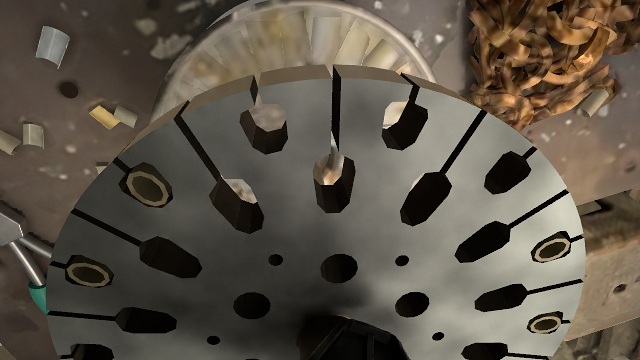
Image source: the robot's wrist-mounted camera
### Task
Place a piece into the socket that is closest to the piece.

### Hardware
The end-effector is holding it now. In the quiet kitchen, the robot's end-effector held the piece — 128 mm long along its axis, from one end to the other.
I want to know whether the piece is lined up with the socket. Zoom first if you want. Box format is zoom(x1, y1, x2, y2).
zoom(240, 120, 370, 250)
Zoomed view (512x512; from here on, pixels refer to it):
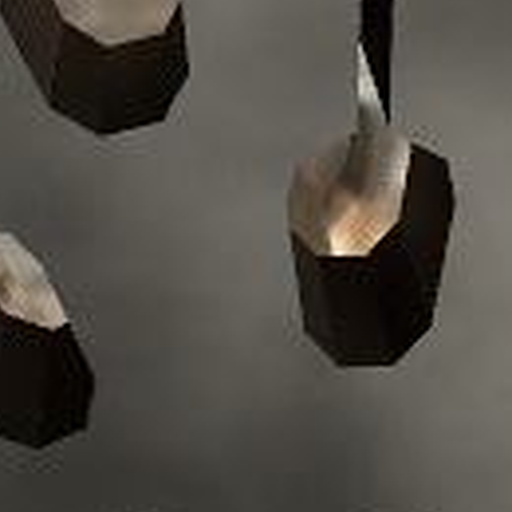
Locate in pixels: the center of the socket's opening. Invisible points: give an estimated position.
x=260, y=153
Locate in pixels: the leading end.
x=264, y=210
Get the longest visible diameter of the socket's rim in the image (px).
221 px
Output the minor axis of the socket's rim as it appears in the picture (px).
200 px
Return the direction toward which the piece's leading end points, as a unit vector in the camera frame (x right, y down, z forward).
[-0.09, -0.46, 0.88]
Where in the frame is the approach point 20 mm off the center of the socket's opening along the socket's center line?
x=285, y=229
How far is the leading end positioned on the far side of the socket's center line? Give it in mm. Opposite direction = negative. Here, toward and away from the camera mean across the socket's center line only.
5
